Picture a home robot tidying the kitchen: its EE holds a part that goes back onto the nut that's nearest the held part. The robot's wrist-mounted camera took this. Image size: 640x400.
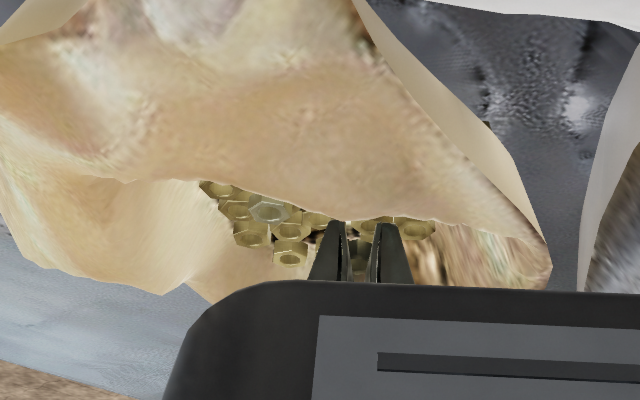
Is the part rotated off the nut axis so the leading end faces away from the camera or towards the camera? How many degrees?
0°
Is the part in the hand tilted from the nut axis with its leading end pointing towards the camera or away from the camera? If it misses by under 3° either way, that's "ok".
ok
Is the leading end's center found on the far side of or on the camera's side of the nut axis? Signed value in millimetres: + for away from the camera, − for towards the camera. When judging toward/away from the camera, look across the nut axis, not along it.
-3.1
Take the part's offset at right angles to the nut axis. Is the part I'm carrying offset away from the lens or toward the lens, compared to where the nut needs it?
It's offset toward the lens.
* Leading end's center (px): [357, 249]
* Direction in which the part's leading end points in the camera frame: [0.05, -0.83, 0.55]
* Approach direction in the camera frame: [0.05, -0.83, 0.56]
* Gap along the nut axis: 8.6 mm
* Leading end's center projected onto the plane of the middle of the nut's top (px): [358, 214]
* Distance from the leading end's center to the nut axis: 8.8 mm
